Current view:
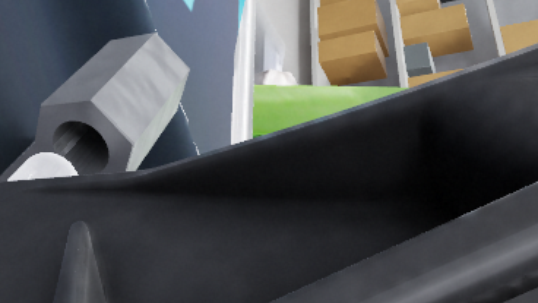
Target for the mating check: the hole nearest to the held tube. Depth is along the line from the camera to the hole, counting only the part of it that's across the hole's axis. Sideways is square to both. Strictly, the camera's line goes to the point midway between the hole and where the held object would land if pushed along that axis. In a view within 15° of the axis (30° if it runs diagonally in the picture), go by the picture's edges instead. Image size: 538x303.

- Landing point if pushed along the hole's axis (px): (82, 145)

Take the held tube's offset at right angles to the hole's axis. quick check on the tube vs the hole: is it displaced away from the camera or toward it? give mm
toward the camera, 1 mm

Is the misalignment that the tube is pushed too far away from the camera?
No

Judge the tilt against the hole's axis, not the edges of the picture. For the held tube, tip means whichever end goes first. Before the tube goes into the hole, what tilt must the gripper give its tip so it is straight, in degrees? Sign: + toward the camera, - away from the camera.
-15.0°
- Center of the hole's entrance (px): (80, 148)
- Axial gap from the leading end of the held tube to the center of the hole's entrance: 8 mm
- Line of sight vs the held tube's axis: 57.6°
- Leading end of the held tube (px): (64, 165)
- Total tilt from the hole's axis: 15.0°
